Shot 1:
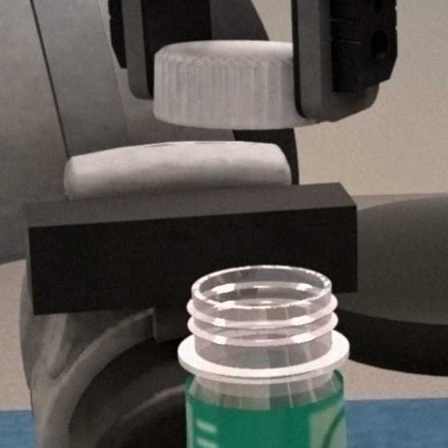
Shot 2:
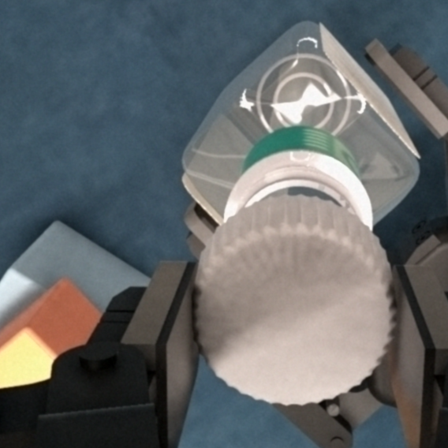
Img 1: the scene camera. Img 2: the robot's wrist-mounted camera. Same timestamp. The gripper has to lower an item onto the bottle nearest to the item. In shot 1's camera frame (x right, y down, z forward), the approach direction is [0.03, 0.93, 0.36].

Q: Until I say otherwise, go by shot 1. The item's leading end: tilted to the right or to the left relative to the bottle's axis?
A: left
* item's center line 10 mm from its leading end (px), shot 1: (242, 68)
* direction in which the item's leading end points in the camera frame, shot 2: [-0.02, -0.32, 0.95]
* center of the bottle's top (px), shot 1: (261, 286)

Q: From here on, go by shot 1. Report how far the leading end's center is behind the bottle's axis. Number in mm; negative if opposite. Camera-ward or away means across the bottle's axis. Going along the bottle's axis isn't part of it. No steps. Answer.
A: -4.5
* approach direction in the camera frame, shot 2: [0.00, -0.22, 0.98]
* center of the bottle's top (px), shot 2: (297, 241)

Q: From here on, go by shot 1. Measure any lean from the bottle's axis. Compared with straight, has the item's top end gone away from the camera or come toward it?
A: Away

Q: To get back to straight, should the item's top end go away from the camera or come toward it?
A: Toward
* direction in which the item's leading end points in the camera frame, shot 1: [-0.02, 0.96, 0.26]
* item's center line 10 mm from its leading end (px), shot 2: (293, 309)
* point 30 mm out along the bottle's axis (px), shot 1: (257, 151)
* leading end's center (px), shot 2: (293, 282)
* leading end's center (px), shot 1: (242, 116)
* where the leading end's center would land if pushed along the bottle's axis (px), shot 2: (297, 219)
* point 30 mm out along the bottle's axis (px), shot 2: (295, 291)
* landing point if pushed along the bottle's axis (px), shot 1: (248, 293)

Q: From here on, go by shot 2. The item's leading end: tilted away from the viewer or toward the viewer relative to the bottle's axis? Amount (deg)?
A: 6.1° toward

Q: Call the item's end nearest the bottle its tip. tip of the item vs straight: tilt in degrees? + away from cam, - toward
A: -6.1°

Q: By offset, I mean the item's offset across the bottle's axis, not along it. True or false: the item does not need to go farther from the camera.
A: False

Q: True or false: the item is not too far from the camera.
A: True
